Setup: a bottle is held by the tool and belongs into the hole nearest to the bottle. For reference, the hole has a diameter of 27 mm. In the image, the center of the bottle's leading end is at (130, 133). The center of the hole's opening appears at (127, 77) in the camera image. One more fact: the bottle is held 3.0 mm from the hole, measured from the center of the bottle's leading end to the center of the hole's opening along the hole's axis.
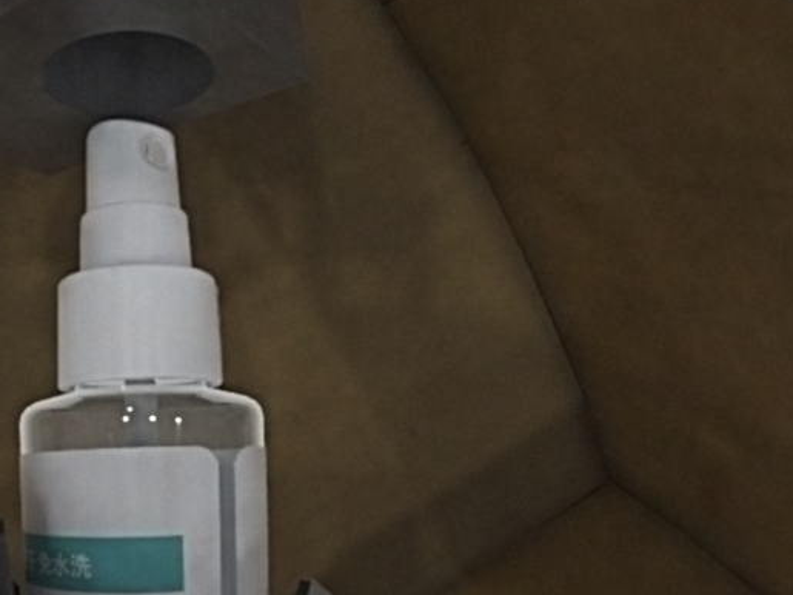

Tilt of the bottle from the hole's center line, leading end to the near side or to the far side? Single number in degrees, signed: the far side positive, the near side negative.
-1
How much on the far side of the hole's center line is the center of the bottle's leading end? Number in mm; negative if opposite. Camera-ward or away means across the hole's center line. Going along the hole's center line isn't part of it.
14.8
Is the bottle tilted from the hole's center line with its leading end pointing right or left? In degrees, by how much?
0°
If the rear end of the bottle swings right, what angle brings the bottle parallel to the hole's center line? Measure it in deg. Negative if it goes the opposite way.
0
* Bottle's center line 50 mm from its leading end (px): (141, 420)
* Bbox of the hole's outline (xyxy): [39, 30, 215, 115]
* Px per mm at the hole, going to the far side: 3.1
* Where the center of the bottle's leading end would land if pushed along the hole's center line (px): (129, 118)
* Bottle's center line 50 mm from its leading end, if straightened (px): (142, 419)
